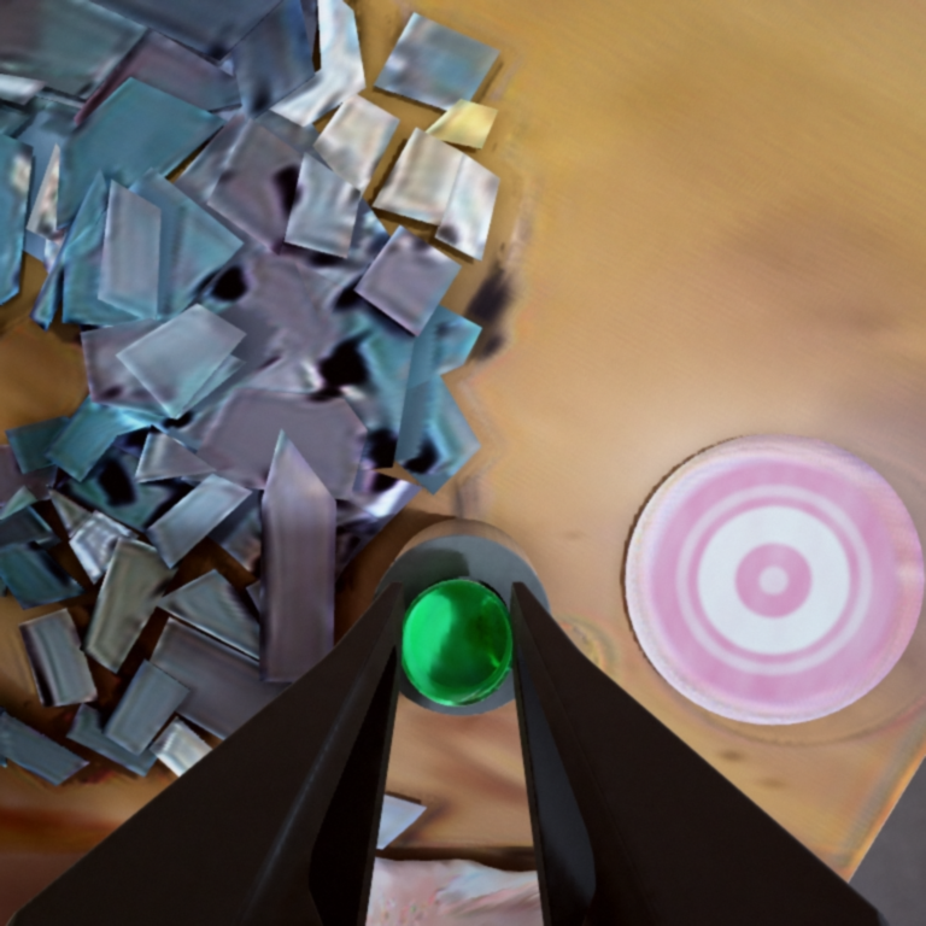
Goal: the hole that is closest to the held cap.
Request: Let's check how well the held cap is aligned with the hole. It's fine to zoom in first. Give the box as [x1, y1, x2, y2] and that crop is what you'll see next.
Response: [330, 480, 570, 720]
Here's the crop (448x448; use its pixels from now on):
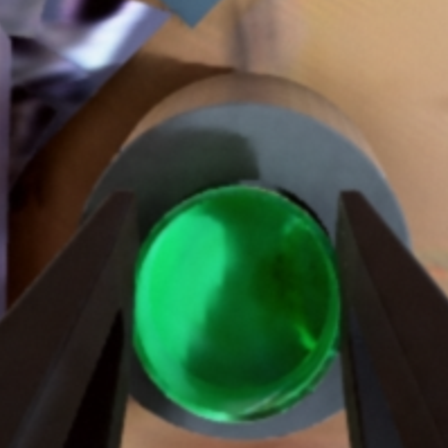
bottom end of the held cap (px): [239, 287]
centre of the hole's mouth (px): [242, 273]
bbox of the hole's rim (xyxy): [147, 179, 337, 367]
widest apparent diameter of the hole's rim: 191 px
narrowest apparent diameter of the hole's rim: 187 px
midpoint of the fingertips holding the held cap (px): [237, 223]
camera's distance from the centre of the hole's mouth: 13.5 cm
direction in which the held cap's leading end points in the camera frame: [0.02, 0.23, 0.97]
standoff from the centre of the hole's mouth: 10.7 mm
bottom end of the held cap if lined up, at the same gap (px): [239, 304]
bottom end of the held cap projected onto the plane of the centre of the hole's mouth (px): [241, 258]

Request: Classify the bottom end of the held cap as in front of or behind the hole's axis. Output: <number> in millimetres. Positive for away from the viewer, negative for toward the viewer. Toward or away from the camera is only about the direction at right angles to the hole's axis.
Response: -2.5

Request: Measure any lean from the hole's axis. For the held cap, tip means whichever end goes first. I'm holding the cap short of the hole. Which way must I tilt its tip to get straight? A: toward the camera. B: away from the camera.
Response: A
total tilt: 15°
